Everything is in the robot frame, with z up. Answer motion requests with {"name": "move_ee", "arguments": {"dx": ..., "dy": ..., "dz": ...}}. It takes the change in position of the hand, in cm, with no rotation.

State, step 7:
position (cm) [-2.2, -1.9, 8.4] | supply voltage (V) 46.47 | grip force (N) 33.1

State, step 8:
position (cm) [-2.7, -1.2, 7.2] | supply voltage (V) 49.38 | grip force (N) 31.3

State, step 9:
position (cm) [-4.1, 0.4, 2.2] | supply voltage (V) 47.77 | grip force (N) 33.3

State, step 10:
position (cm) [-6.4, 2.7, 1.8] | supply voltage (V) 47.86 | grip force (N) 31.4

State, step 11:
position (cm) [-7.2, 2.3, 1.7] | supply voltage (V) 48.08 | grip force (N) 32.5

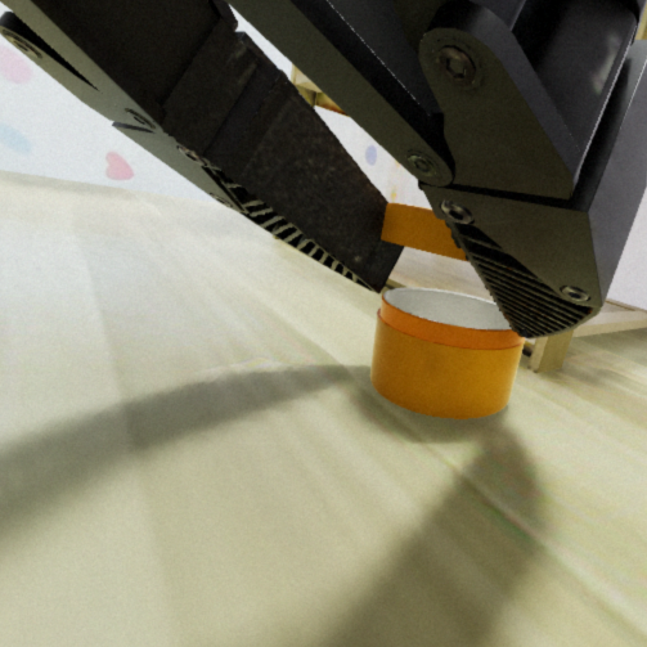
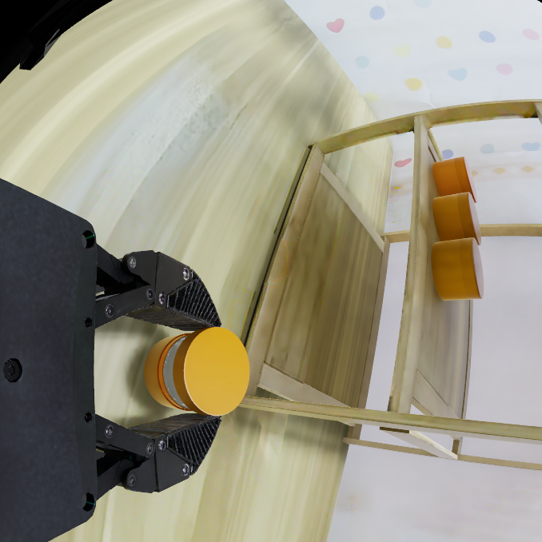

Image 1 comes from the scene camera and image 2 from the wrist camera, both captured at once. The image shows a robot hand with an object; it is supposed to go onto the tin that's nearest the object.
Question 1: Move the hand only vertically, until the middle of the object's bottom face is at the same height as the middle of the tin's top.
{"name": "move_ee", "arguments": {"dx": 0.0, "dy": 0.0, "dz": -1.7}}

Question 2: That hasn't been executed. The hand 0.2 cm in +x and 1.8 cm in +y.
{"name": "move_ee", "arguments": {"dx": 0.2, "dy": 1.8, "dz": 0.0}}

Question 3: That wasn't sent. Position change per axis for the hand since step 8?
[-4.5, 3.5, -5.5]
